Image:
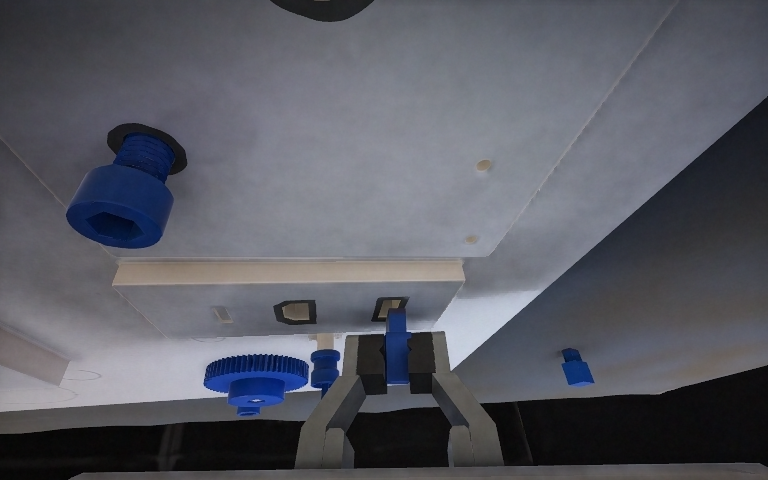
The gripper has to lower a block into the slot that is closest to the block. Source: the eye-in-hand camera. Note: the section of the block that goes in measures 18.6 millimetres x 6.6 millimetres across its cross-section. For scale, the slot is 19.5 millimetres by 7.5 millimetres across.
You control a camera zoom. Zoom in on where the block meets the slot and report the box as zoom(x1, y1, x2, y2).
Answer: zoom(320, 270, 460, 410)
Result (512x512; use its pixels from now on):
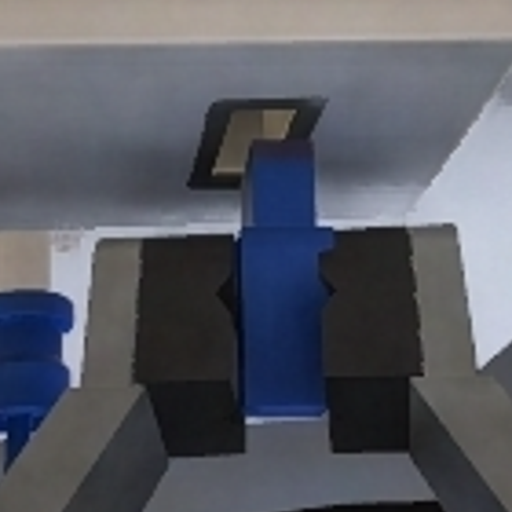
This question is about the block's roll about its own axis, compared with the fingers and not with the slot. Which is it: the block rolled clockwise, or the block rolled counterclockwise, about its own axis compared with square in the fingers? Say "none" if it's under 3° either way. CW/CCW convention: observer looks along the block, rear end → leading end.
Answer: clockwise
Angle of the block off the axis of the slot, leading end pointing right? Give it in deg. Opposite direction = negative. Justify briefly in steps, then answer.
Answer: Leading end at (274, 165)
20 mm back along its center line: (280, 351)
If it were straight, that would be at (295, 346)
The difference has a component of 14.9 px left
At about 9.55 px/mm, that's 14.9 / 9.55 = 1.6 mm
Its rear end leans asin(1.6 / 20) = 5° that way, so its leading end points right
=> 5
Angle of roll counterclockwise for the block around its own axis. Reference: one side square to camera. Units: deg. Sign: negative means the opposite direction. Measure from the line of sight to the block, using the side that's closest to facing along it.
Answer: -6
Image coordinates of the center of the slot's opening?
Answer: (252, 146)
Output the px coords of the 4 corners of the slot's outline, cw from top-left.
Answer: (232, 110), (301, 108), (270, 179), (208, 181)
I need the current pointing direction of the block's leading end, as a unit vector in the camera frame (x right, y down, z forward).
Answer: [-0.02, -0.87, 0.49]
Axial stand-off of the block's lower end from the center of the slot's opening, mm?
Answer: 1.6 mm
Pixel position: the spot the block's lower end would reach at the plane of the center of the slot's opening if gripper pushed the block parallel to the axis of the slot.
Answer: (272, 152)
